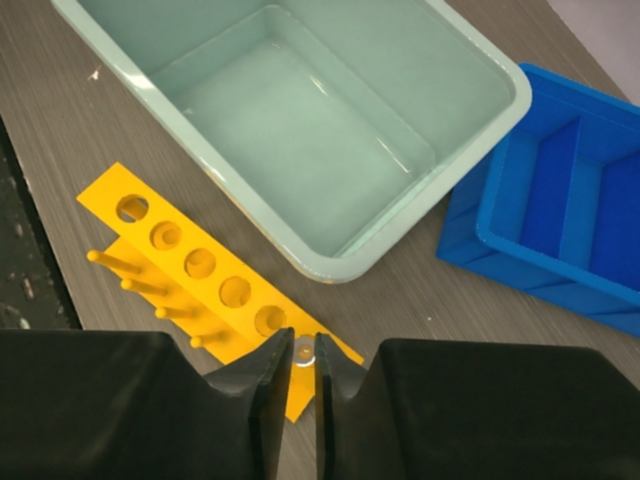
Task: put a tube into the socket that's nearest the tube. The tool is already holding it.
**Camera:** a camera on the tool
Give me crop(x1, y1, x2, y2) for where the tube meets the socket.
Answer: crop(250, 290, 350, 390)
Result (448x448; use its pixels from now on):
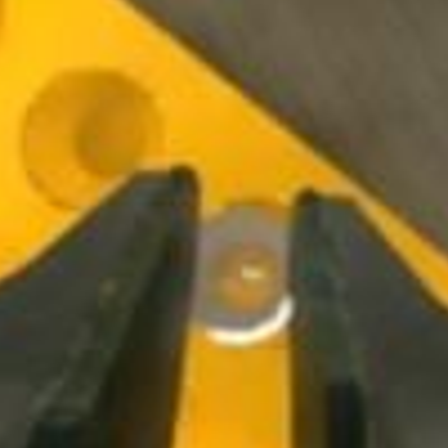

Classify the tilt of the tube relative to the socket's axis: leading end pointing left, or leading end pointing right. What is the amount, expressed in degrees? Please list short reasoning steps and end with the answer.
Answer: Leading end at (248, 277)
50 mm back along its center line: (242, 275)
If it were straight, that would be at (276, 317)
The difference has a component of 34.1 px left
At about 9.03 px/mm, that's 34.1 / 9.03 = 3.8 mm
Its back end leans asin(3.8 / 50) = 4° that way, so its leading end points right
Final answer: 4° right

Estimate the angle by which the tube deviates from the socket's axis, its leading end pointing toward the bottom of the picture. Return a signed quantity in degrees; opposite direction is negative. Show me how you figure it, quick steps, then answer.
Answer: Leading end at (248, 277)
50 mm back along its center line: (242, 275)
If it were straight, that would be at (276, 317)
The difference has a component of 41.7 px toward the top of the picture
At about 9.59 px/mm, that's 41.7 / 9.59 = 4.3 mm
Its back end leans asin(4.3 / 50) = 5° that way, so its leading end points toward the bottom of the picture
Final answer: 5
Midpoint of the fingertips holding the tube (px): (241, 161)
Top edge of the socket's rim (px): (259, 196)
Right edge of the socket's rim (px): (330, 271)
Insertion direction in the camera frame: [-0.11, 0.25, 0.96]
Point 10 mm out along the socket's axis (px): (263, 278)
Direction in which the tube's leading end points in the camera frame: [-0.03, 0.34, 0.94]

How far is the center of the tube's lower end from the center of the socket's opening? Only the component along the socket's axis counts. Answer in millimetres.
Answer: Hard to tell when looking along the axis: about 0 to 21 mm. A side view would settle it.
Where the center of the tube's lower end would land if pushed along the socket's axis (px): (245, 271)
